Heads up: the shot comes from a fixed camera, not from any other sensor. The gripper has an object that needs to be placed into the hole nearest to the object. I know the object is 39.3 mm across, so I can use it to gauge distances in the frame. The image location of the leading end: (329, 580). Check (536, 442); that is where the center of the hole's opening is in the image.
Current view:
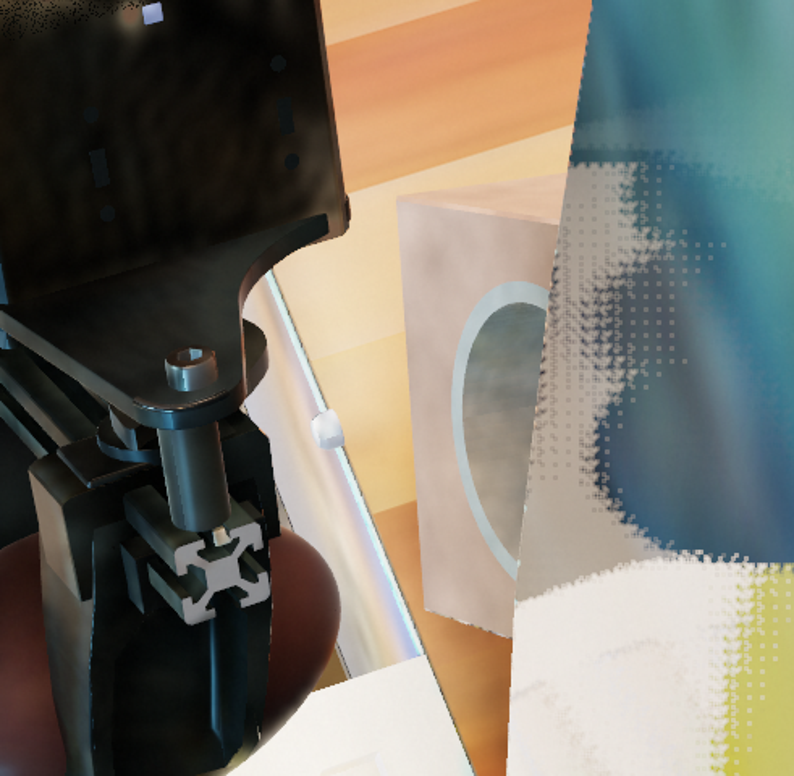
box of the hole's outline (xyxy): [462, 302, 614, 580]
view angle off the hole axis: 59°
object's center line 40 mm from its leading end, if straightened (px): (53, 636)
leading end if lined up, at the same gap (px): (267, 492)
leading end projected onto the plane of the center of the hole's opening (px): (601, 524)

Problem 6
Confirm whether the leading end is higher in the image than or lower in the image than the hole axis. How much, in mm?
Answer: lower, 13.2 mm

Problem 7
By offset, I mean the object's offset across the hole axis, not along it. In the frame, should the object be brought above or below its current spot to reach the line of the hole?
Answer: Above

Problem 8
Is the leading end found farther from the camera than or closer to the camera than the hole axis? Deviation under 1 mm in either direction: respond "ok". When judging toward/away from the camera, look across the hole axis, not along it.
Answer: closer

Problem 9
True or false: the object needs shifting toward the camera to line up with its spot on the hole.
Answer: False

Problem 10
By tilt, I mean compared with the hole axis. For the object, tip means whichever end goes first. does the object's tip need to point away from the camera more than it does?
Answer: yes

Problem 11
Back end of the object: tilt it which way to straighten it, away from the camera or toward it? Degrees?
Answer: Toward the camera, 5°

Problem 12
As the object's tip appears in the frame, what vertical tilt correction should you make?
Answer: Tip tilted down

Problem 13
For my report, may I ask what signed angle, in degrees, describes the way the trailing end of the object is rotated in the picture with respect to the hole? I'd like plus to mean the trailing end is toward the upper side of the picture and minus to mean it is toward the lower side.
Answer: -10°
